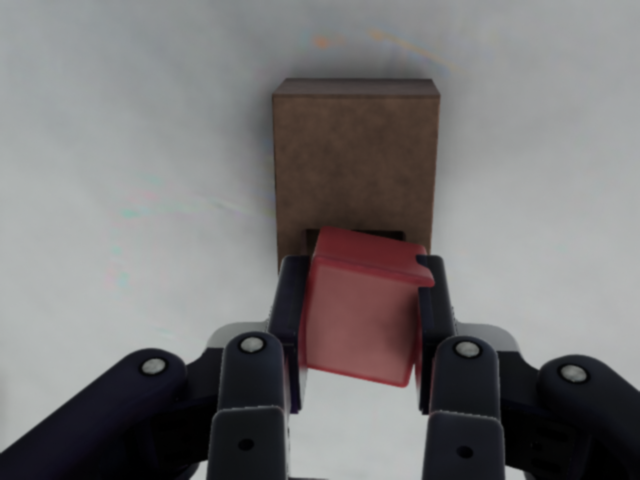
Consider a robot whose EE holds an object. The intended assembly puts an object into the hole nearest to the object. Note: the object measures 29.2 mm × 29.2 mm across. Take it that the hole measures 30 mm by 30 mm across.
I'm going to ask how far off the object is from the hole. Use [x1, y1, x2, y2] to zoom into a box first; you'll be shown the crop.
[250, 150, 470, 370]
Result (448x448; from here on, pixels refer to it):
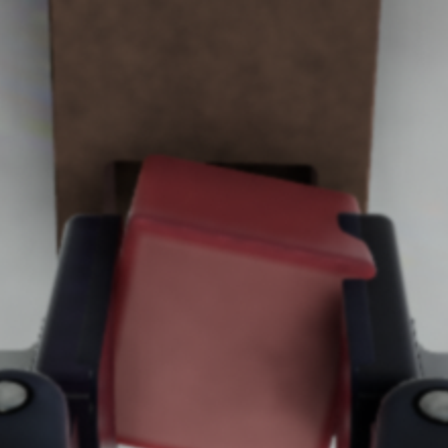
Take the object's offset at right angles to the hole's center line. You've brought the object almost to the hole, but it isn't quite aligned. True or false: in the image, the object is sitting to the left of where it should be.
False
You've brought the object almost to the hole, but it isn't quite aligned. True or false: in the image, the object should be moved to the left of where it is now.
True
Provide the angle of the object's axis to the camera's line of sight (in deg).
20.2
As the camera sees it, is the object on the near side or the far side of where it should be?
the near side
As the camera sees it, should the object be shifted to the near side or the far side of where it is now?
the far side
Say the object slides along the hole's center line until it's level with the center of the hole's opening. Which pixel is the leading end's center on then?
[230, 249]
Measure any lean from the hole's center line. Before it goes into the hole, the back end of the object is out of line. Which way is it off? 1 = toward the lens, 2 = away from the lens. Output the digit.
1
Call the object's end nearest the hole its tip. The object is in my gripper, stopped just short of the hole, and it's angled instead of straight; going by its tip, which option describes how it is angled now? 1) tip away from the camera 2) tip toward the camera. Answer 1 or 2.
1
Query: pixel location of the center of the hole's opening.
[208, 259]
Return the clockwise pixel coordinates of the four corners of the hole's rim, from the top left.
[102, 159], [318, 164], [309, 354], [106, 347]
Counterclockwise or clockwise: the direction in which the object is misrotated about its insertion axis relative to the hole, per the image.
clockwise
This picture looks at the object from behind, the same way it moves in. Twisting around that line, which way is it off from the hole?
Clockwise.
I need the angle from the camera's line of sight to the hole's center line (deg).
25.5
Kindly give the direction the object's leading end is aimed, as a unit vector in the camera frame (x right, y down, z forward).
[0.07, -0.28, 0.96]
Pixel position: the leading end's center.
[229, 270]
